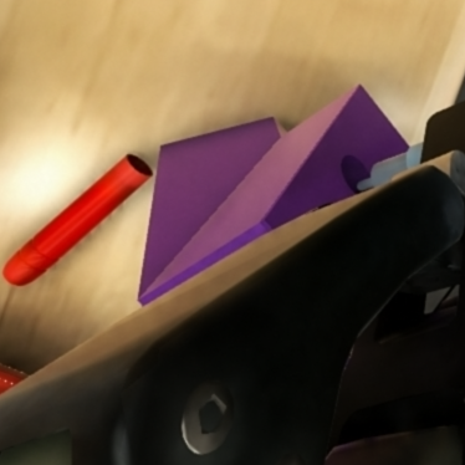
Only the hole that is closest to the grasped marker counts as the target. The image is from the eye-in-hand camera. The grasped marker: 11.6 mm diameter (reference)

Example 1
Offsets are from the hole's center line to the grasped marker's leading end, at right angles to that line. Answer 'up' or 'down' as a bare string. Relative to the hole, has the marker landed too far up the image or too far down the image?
down
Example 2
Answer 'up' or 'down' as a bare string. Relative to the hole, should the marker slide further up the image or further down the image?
up
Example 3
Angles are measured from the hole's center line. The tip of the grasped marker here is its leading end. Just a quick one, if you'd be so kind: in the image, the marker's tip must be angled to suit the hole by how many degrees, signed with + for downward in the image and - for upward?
+10°
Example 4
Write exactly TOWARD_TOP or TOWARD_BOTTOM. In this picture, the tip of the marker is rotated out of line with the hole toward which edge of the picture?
TOWARD_TOP
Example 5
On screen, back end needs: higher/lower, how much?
Higher, 10°
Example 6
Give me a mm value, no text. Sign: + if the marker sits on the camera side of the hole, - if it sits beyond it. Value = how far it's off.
2.9
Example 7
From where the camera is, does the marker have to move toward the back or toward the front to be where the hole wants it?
back
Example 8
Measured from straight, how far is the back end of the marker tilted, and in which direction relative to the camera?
11°, toward the camera
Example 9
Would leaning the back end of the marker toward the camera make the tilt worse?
Yes
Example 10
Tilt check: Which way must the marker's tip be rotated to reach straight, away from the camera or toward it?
The tip must be rotated 11° toward the camera.
